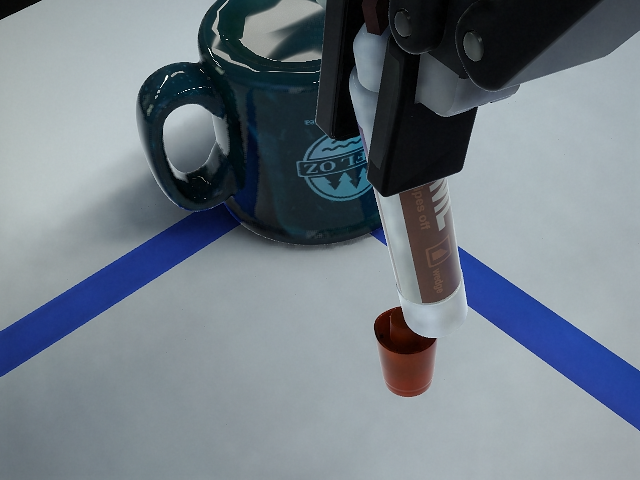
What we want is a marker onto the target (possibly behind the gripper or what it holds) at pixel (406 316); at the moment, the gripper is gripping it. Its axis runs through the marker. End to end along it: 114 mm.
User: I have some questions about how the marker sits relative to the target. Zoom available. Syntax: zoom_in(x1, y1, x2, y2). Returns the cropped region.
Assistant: zoom_in(360, 220, 510, 370)
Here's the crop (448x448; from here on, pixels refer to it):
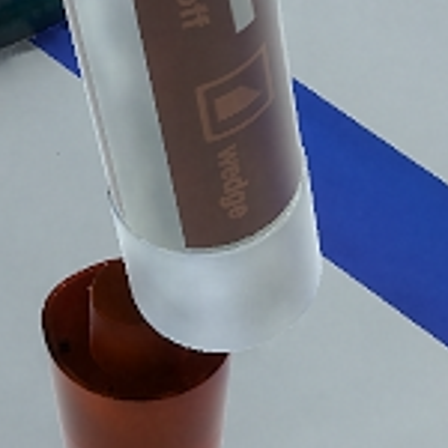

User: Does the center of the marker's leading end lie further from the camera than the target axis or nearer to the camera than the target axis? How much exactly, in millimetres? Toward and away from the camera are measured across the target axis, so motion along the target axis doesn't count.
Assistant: Nearer, 2.3 mm

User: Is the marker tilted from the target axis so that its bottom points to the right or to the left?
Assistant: Right

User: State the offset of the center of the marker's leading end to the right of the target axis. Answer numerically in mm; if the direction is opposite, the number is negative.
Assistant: 8.2

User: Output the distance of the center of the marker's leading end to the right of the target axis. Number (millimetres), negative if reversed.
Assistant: 8.2

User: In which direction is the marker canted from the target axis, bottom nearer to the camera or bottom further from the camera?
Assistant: Further
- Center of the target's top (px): (138, 289)
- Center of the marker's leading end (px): (225, 271)
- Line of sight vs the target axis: 41°
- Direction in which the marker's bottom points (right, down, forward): [0.20, 0.59, 0.78]
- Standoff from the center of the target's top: 5.1 mm
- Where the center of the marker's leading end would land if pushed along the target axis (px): (225, 307)
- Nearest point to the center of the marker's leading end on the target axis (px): (136, 254)
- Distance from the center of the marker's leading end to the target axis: 8.5 mm
